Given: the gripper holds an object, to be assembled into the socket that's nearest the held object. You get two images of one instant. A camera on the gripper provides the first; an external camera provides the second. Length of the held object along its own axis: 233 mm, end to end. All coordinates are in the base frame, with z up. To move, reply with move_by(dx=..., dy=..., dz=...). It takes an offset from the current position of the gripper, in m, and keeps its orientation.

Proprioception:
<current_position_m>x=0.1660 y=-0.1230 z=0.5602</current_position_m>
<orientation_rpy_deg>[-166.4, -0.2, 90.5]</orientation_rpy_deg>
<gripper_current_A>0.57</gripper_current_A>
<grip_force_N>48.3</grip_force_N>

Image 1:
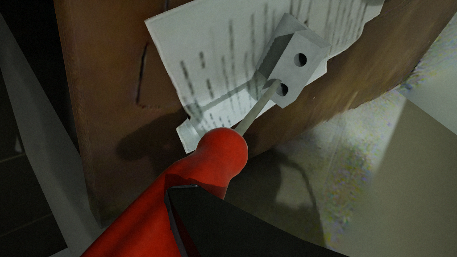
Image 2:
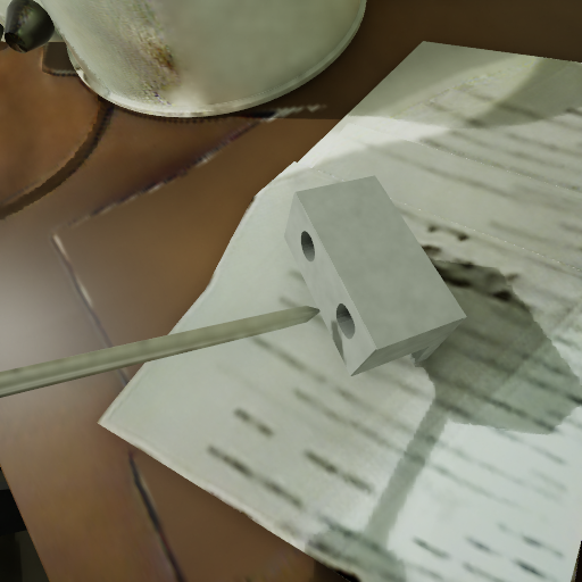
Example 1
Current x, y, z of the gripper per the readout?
x=0.1660 y=-0.1230 z=0.5602
